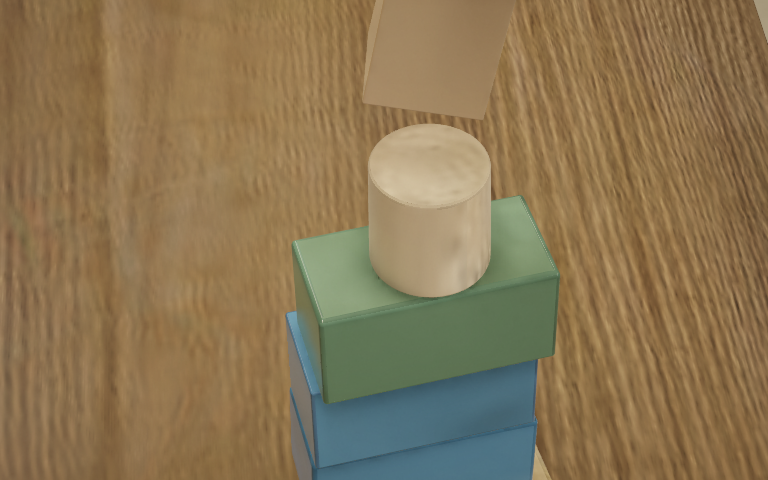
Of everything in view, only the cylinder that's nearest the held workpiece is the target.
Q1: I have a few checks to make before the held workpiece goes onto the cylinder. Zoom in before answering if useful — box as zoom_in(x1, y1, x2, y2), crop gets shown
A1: zoom_in(230, 0, 600, 370)
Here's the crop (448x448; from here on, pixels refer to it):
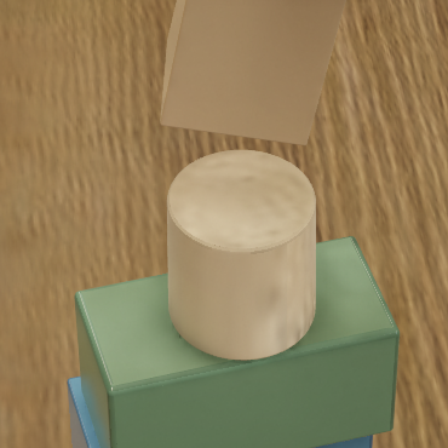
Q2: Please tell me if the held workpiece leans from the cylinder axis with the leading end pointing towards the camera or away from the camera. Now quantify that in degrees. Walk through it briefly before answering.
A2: Leading end at [235, 98]
20 mm back along its center line: [254, 26]
If it were straight, that would be at [234, 14]
The difference has a component of 9.9 px towards the camera
At about 3.49 px/mm, that's 9.9 / 3.49 = 2.8 mm
Its rear end leans asin(2.8 / 20) = 8° that way, so its leading end points away from the camera
Answer: Away, 8°
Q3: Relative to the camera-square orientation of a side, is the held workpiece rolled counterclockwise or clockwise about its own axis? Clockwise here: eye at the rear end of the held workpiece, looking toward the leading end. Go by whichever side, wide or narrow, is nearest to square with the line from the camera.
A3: Counterclockwise
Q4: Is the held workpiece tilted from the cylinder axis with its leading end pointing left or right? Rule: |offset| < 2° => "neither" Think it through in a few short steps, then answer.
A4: Leading end at [235, 98]
20 mm back along its center line: [254, 26]
If it were straight, that would be at [234, 14]
The difference has a component of 19.3 px right
At about 5.53 px/mm, that's 19.3 / 5.53 = 3.5 mm
Its rear end leans asin(3.5 / 20) = 10° that way, so its leading end points left
Answer: Left
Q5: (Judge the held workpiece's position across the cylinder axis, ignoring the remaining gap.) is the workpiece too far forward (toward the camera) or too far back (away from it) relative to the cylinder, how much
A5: too far forward, 1.8 mm
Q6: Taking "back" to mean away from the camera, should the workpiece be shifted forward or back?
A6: back
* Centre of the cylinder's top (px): [241, 197]
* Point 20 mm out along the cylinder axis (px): [240, 119]
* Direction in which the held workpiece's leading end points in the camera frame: [-0.16, 0.59, 0.79]
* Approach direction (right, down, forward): [0.02, 0.71, 0.71]
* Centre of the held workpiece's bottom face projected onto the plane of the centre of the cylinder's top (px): [235, 203]
